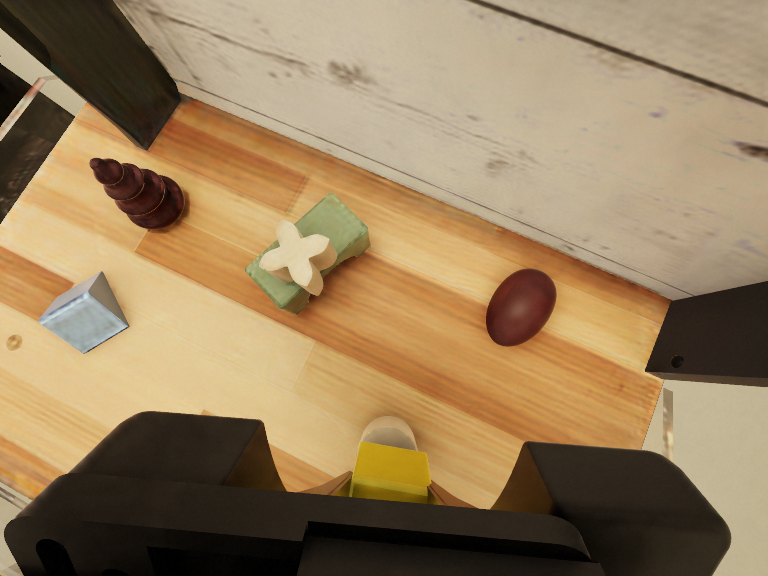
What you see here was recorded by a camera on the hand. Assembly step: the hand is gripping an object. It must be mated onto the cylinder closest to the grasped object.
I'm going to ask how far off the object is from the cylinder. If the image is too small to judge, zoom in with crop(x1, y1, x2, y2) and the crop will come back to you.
crop(260, 386, 450, 576)
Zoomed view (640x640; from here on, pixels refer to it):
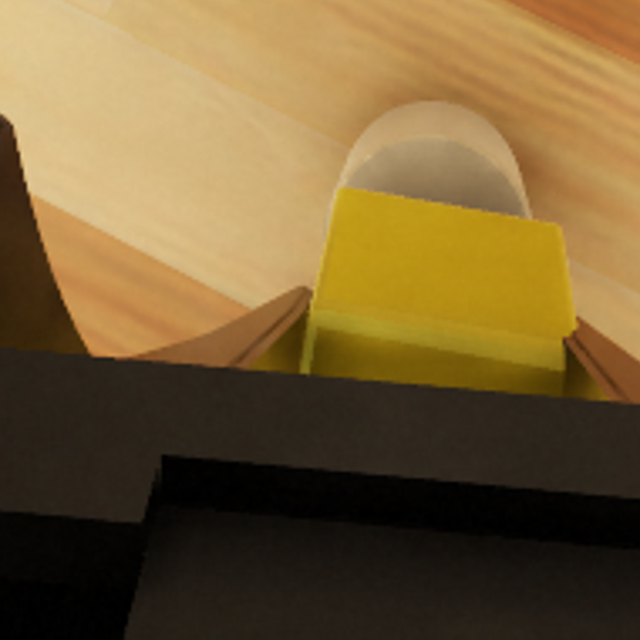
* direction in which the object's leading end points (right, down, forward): [0.04, -0.02, 1.00]
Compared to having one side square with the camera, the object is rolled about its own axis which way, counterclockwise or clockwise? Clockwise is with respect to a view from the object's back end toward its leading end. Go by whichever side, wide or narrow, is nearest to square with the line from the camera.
clockwise
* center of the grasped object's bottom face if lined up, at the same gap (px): (427, 259)
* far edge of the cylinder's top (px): (422, 365)
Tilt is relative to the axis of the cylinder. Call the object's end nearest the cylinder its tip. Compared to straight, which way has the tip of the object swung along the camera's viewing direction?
Toward the camera
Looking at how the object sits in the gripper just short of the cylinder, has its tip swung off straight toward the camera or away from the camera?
Its tip has swung 13° toward the camera.
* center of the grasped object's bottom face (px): (432, 311)
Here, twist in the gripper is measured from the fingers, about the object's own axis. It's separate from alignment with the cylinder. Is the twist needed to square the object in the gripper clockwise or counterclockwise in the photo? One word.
counterclockwise
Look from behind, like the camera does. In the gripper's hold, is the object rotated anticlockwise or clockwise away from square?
It's rotated clockwise by 6 degrees.
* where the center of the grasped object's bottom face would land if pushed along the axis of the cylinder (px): (432, 297)
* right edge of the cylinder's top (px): (536, 254)
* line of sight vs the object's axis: 29°
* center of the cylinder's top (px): (428, 247)
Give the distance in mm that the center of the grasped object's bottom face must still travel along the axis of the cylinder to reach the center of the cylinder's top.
Can't tell exactly when looking along the axis: roughly 0 to 14 mm. A look from the side would settle it.
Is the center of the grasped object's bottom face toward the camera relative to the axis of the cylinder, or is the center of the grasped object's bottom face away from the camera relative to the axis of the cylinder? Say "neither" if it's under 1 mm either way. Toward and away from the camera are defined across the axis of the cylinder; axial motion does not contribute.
away
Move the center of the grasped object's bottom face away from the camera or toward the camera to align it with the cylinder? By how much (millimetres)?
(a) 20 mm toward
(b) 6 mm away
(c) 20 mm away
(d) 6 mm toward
d
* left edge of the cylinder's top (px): (321, 240)
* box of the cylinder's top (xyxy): [321, 135, 535, 363]
